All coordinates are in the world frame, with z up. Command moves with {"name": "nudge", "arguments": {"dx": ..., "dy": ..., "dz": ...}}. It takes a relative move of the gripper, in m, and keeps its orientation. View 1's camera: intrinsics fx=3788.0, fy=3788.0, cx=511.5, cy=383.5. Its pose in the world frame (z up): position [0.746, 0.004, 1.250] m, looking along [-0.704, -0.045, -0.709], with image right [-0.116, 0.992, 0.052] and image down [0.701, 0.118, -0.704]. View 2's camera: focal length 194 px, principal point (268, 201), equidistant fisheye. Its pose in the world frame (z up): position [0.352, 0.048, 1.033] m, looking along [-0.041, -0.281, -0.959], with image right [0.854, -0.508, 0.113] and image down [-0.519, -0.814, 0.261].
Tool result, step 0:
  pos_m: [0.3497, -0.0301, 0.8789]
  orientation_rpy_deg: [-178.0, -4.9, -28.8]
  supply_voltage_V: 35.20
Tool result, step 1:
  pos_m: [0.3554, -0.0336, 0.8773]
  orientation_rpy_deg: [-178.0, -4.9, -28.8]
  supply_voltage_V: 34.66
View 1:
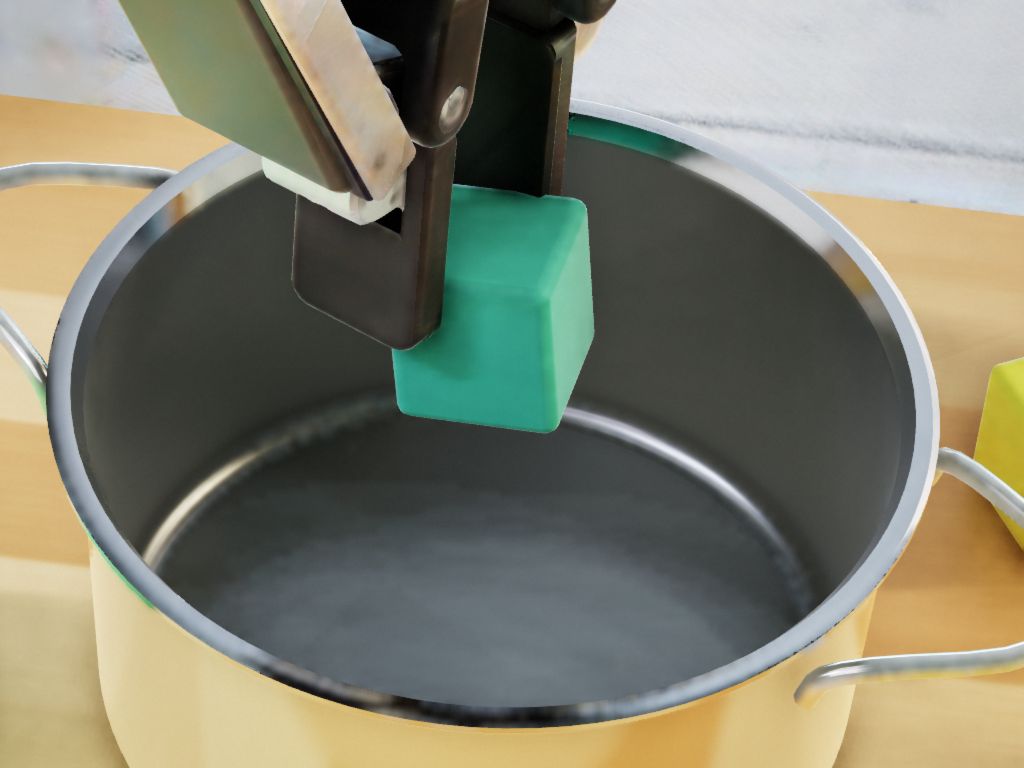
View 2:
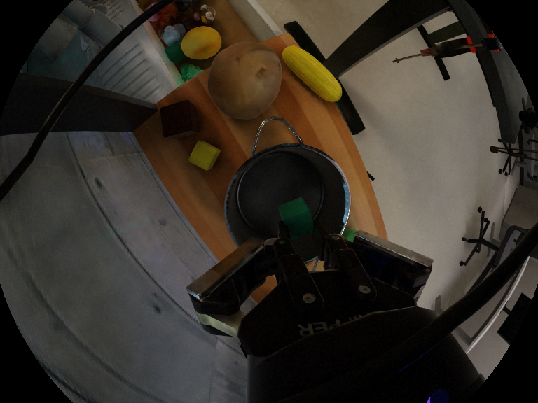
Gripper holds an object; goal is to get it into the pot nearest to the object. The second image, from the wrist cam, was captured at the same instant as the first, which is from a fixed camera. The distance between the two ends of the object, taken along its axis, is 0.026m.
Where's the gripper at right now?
[0.3554, -0.0336, 0.8773]
